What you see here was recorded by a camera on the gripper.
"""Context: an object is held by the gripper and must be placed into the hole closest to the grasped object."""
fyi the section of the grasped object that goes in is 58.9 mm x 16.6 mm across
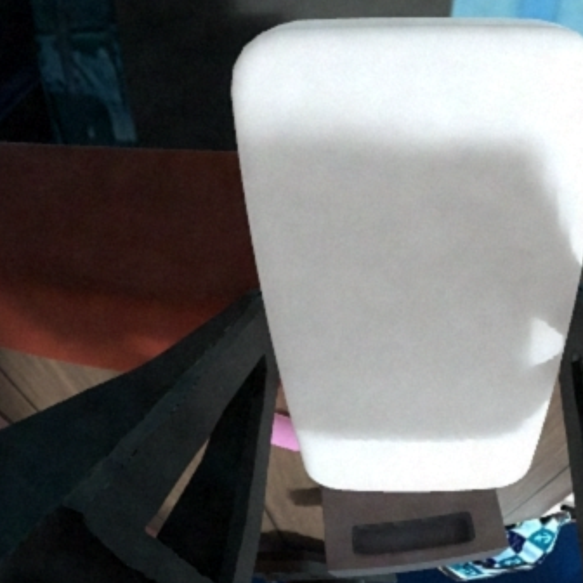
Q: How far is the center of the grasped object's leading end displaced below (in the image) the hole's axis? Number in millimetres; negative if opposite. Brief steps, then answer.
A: Leading end at (417, 471), hole at (413, 534)
Gap along the axis ≈ 120.1 mm
Pushed straight in, it lands at (413, 535)
Its miss has a component of 1.0 px down in the image
Scale that way ≈ 1.81 px/mm
Offset = 1.0 / 1.81 = 0.6 mm
=> +0.6
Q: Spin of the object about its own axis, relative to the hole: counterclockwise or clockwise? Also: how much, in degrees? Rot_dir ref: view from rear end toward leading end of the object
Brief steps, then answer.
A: Across its leading end, its midline runs from (327, 468) to (506, 466)
Matched to the hole, that would run from (327, 478) to (504, 457)
So it's rolled about 8° clockwise
=> 8° clockwise
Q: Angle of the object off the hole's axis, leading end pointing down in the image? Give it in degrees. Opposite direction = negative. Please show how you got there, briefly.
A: Leading end at (417, 471)
50 mm back along its center line: (421, 354)
If it were straight, that would be at (421, 398)
The difference has a component of 47.6 px up in the image
At about 4.18 px/mm, that's 47.6 / 4.18 = 11.4 mm
Its rear end leans asin(11.4 / 50) = 13° that way, so its leading end points down in the image
=> +13
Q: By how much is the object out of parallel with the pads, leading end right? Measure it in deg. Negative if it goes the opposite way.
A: 0
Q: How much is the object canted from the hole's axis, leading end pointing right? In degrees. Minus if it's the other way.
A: 0
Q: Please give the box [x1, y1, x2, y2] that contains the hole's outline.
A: [350, 510, 476, 556]
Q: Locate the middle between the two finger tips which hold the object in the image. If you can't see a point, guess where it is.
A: (419, 315)
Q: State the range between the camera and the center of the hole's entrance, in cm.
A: 26.2 cm
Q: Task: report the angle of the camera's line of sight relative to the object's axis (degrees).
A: 30
